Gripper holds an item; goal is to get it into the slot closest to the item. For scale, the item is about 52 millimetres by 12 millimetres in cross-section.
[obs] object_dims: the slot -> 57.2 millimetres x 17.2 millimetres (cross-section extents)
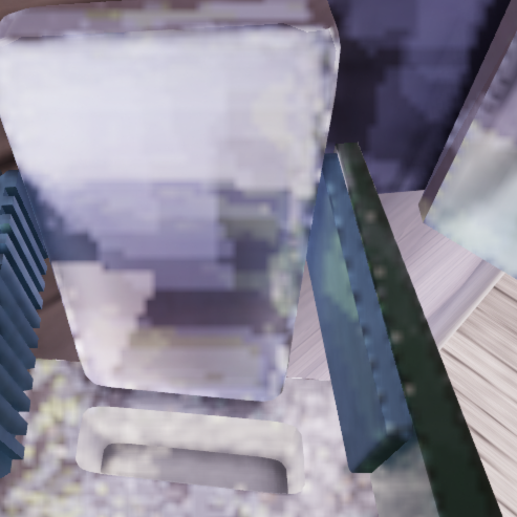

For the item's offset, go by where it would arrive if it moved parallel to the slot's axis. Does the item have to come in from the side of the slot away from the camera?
Yes
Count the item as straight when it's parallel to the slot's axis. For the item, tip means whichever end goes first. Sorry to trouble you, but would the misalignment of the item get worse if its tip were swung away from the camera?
No
